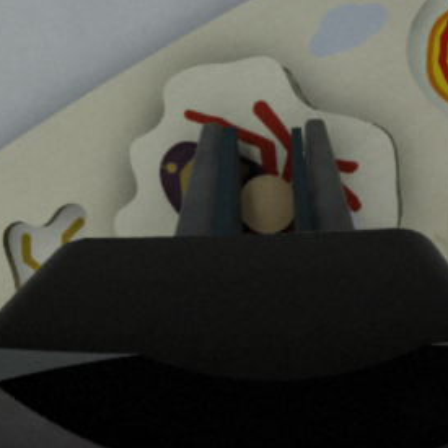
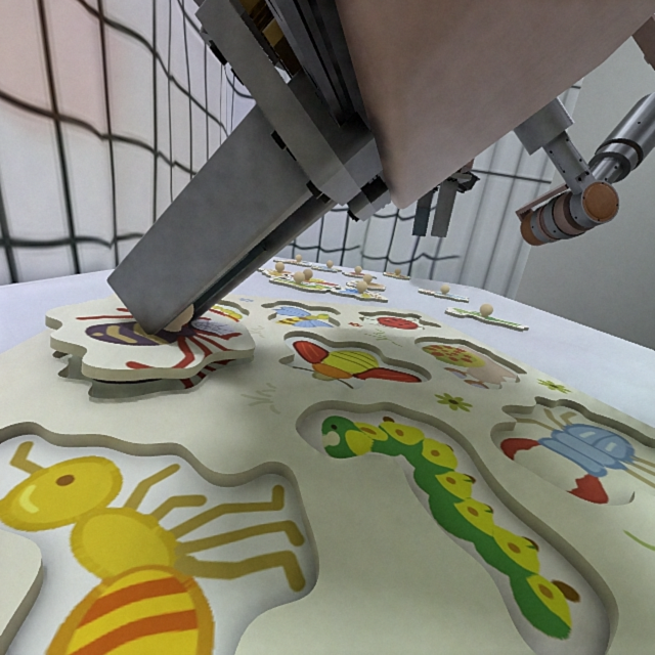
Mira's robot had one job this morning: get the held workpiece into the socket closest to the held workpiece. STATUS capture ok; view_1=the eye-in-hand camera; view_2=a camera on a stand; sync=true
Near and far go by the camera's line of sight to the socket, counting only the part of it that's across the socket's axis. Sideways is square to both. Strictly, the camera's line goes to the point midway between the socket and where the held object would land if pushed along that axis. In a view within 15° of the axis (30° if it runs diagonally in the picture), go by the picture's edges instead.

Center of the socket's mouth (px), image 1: (271, 191)
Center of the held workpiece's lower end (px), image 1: (256, 197)
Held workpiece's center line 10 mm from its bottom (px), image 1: (255, 200)
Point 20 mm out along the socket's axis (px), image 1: (268, 183)
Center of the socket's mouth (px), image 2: (165, 353)
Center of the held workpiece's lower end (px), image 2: (163, 337)
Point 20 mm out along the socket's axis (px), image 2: (165, 301)
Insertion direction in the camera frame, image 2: [-0.14, 0.95, 0.28]
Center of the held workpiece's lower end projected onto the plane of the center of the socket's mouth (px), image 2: (163, 357)
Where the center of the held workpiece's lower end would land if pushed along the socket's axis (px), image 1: (258, 199)
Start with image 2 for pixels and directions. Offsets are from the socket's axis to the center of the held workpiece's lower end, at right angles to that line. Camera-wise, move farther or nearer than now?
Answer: Farther
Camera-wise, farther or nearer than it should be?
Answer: Nearer
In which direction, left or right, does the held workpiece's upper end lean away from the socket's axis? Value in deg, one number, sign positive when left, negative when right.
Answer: -6.9
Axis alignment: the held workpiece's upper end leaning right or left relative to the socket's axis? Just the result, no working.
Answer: Right
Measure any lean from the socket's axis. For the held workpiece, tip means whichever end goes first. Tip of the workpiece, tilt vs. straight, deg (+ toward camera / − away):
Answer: -4.2°
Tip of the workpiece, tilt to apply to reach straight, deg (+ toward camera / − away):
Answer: 4.2°
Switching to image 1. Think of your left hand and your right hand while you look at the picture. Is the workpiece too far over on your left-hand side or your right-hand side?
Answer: It's too far over on the left-hand side.
